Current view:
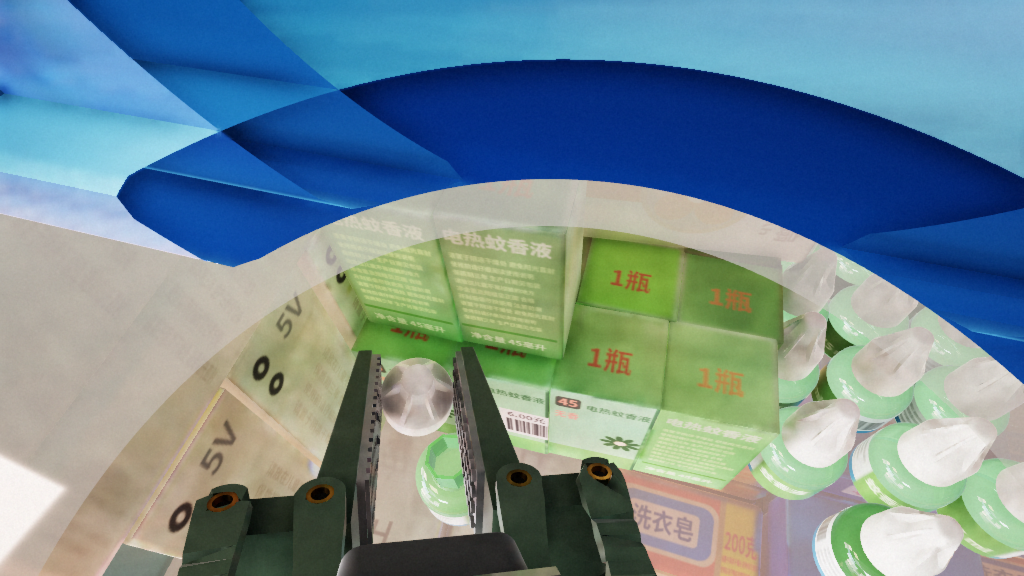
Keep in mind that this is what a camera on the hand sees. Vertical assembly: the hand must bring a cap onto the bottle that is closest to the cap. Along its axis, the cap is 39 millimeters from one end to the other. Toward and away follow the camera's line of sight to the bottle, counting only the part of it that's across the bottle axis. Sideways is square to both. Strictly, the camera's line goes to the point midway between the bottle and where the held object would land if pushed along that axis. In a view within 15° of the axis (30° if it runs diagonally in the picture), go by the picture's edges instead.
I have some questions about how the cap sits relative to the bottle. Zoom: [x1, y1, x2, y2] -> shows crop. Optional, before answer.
[310, 280, 510, 480]
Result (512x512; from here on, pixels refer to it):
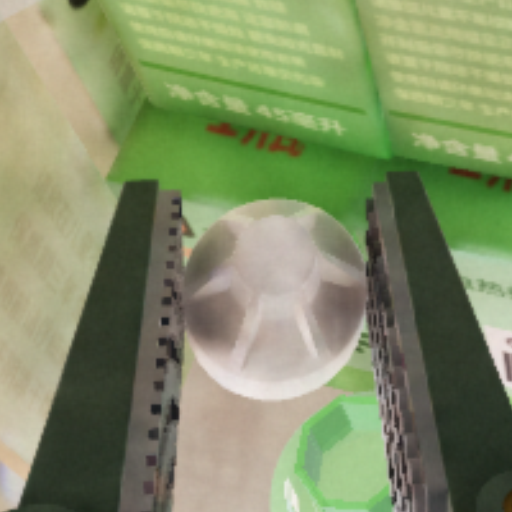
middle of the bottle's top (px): (354, 451)
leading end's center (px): (275, 308)
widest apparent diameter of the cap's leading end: 183 px
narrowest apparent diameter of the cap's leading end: 176 px
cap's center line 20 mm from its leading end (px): (275, 282)
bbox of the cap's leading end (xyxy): [184, 221, 365, 400]
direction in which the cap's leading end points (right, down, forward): [-0.16, 0.37, 0.92]
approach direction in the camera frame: [0.05, 0.56, 0.82]
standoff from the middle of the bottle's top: 50.1 mm
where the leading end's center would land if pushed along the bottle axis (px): (328, 417)
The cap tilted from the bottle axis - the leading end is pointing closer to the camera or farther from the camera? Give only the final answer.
farther
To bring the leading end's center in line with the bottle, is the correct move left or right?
right
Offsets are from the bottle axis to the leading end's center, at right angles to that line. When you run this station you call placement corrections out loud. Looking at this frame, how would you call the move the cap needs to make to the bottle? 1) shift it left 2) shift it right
2
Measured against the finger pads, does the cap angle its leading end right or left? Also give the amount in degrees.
1° right
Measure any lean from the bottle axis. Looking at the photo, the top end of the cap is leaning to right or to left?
right
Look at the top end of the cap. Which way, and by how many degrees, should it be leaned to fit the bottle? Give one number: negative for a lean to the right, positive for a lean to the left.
+4°
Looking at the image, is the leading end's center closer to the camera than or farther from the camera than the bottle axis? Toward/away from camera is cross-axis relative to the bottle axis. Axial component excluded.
farther
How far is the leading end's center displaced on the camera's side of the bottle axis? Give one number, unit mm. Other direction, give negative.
-8.1
